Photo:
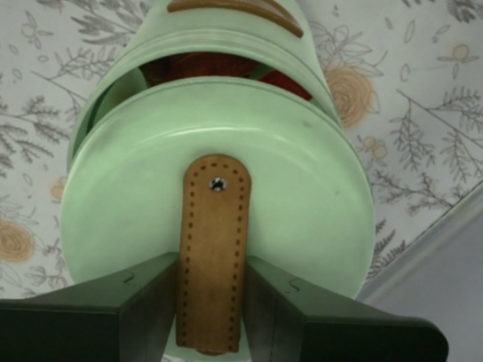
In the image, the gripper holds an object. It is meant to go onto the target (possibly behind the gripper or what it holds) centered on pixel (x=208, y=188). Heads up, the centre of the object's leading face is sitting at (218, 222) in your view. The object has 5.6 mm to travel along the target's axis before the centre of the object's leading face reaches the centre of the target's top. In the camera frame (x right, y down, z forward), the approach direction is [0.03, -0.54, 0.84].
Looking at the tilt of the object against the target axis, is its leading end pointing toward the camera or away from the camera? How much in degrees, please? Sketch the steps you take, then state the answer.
Leading end at (218, 222)
30 mm back along its center line: (214, 275)
If it were straight, that would be at (213, 274)
The difference has a component of 1.5 px away from the camera
At about 2.4 px/mm, that's 1.5 / 2.4 = 0.6 mm
Its back end leans asin(0.6 / 30) = 1° that way, so its leading end points toward the camera
Answer: Toward, 1°
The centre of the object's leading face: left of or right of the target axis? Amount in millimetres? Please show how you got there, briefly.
Leading end at (218, 222), target at (208, 188)
Gap along the axis ≈ 5.6 mm
Pushed straight on, it lands at (219, 214)
Its miss has a component of 13.7 px right
Scale that way ≈ 2.68 px/mm
Offset = 13.7 / 2.68 = 5.1 mm
Answer: Right, 5.1 mm
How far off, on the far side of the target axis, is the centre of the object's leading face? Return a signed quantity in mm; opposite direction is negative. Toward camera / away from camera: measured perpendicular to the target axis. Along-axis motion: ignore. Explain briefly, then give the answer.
Leading end at (218, 222), target at (208, 188)
Gap along the axis ≈ 5.6 mm
Pushed straight on, it lands at (219, 214)
Its miss has a component of 24.9 px away from the camera
Scale that way ≈ 2.27 px/mm
Offset = 24.9 / 2.27 = 11.0 mm
Answer: 11.0
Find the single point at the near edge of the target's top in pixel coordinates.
(223, 45)
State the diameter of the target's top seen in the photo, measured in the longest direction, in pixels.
286 px
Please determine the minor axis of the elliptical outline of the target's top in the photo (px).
249 px
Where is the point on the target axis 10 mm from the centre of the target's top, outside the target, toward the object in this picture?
(206, 202)
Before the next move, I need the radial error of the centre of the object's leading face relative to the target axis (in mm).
12.1 mm
